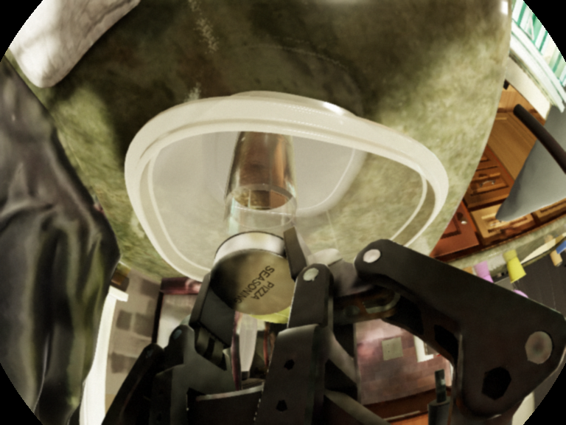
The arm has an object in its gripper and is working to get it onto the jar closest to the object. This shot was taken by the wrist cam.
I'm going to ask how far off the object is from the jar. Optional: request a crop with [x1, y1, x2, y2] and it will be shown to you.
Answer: [210, 190, 340, 320]
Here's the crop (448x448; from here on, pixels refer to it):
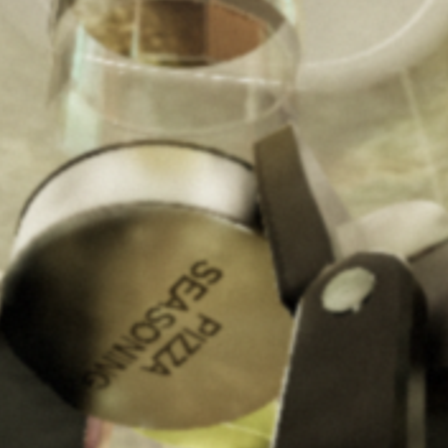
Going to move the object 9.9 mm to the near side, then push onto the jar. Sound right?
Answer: No. Swing the object's tail end 28° to the far side, pivoting on its leading end. Then make that move, and push it straight on.
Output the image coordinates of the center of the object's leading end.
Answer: [163, 266]
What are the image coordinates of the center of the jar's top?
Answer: [171, 132]
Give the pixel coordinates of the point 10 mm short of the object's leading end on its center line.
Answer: [160, 312]
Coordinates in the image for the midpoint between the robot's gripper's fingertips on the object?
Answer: [162, 255]
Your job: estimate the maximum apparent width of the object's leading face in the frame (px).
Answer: 300 px
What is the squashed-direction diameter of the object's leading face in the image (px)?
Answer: 231 px
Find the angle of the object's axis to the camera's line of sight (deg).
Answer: 40°
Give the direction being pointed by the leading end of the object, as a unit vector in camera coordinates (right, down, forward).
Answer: [-0.06, -0.43, 0.90]
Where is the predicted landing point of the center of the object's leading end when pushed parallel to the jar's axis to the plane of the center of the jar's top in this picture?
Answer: [167, 165]
